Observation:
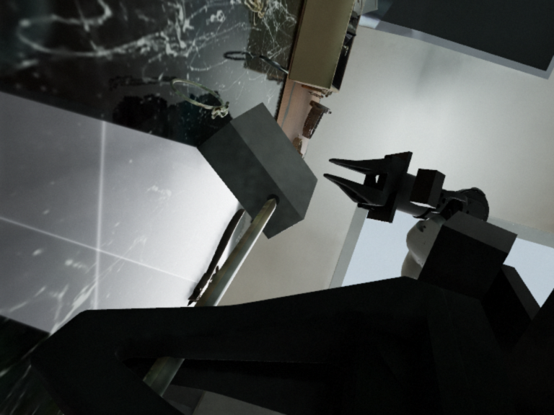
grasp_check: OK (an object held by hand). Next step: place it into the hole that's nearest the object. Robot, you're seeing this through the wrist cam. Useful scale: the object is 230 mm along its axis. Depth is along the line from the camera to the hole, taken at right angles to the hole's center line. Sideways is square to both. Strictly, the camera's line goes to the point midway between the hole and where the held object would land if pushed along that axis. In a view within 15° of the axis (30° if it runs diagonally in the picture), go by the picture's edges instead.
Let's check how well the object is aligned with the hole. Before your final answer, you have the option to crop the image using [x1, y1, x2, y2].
[210, 160, 310, 260]
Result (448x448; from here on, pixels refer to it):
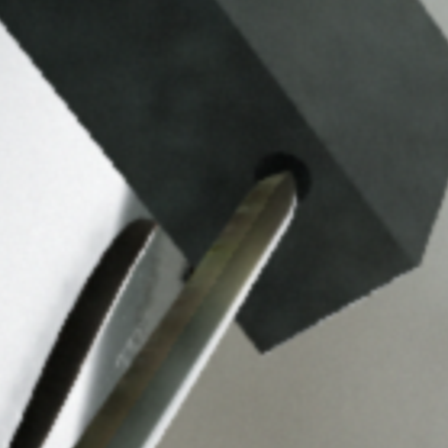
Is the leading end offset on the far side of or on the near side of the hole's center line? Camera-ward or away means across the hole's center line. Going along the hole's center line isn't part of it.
near side
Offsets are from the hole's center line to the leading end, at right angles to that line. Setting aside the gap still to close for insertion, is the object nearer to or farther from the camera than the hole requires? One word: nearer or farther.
nearer
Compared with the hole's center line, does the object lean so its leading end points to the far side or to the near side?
far side
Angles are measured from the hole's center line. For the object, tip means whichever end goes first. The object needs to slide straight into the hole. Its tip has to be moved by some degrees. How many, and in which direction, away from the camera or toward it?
3 degrees, toward the camera.
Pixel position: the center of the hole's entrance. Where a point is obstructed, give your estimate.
(282, 179)
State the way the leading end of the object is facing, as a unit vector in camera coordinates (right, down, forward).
[0.21, -0.37, 0.90]
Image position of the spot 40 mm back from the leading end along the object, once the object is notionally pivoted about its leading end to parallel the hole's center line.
(177, 365)
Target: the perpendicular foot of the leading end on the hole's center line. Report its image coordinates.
(278, 185)
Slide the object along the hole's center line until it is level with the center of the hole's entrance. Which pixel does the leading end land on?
(292, 169)
